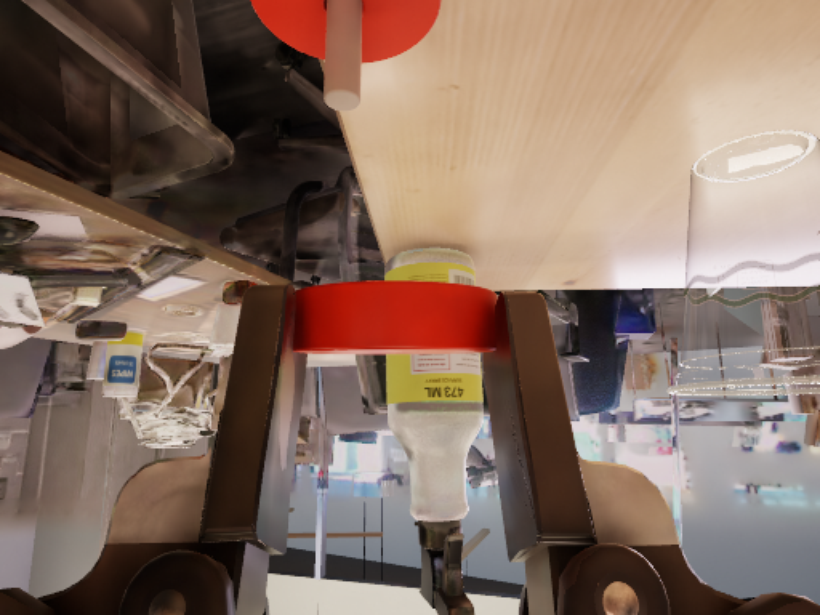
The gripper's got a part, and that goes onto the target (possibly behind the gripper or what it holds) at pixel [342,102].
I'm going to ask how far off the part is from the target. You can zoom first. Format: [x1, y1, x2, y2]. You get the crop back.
[190, 30, 610, 450]
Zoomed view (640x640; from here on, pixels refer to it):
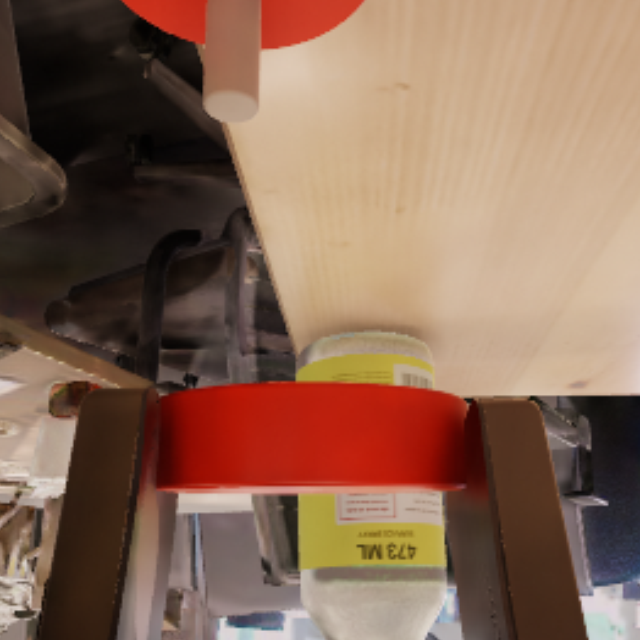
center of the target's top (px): [231, 109]
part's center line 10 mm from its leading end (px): [310, 489]
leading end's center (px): [310, 404]
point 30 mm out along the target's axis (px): [226, 345]
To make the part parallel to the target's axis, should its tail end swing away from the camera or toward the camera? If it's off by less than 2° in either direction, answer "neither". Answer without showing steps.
toward
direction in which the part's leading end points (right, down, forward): [0.00, -0.99, 0.10]
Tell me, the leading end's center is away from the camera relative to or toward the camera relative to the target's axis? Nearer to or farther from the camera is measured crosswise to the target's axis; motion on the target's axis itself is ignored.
away
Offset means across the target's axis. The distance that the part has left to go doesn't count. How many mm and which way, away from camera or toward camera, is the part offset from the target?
4 mm away from the camera.
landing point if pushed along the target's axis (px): [310, 130]
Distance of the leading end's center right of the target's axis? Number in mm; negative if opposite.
10
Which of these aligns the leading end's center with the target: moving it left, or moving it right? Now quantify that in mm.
left, 10 mm
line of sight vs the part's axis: 83°
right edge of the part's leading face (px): [463, 405]
